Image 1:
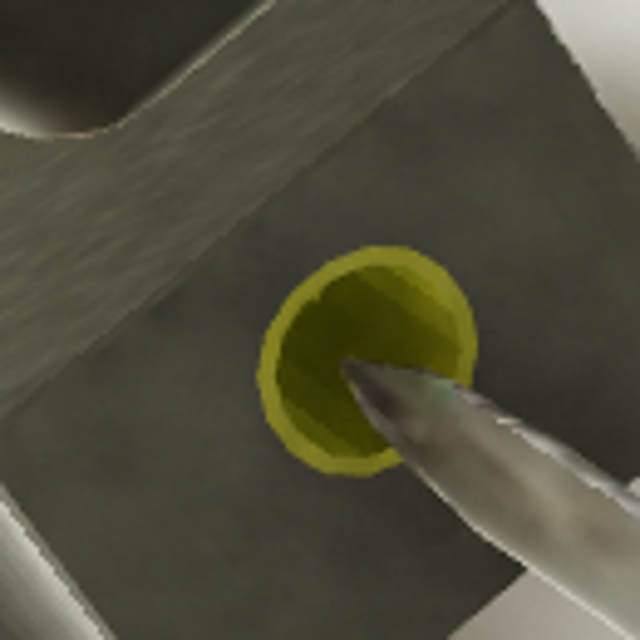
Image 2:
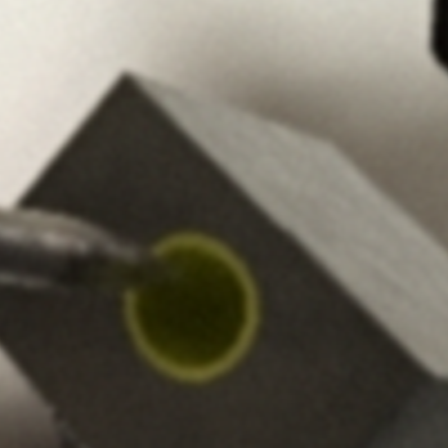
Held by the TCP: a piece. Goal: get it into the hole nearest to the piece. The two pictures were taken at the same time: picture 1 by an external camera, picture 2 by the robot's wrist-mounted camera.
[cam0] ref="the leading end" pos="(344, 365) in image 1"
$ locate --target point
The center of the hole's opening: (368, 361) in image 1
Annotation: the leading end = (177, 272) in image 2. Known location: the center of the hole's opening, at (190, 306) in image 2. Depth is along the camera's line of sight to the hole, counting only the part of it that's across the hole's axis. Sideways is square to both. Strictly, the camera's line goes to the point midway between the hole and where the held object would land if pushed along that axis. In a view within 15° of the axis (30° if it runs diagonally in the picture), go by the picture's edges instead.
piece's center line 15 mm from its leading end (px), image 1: (510, 481)
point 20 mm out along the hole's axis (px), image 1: (561, 497)
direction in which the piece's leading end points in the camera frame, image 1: [-0.60, -0.38, 0.70]
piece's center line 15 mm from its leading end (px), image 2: (46, 250)
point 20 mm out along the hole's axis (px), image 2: (22, 253)
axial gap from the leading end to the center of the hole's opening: 1.9 mm
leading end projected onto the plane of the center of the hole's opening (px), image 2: (192, 277)
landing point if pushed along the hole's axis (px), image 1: (326, 352)
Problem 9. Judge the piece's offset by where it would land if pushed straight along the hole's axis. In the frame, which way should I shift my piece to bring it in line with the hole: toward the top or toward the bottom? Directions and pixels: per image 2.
bottom
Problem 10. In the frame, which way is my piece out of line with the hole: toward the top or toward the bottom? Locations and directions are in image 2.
top
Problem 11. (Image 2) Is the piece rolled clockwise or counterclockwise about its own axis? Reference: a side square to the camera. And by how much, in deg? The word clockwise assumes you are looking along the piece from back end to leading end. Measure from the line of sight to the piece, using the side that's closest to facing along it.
clockwise, 29.8 deg
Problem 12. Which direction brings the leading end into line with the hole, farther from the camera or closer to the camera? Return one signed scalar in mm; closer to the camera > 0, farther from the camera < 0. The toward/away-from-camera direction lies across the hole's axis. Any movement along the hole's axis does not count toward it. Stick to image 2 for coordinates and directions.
0.4
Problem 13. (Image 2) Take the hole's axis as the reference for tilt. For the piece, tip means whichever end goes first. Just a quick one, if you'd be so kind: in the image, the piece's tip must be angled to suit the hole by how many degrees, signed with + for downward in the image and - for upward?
+5.8°
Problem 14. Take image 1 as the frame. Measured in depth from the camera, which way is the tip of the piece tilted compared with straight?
Toward the camera
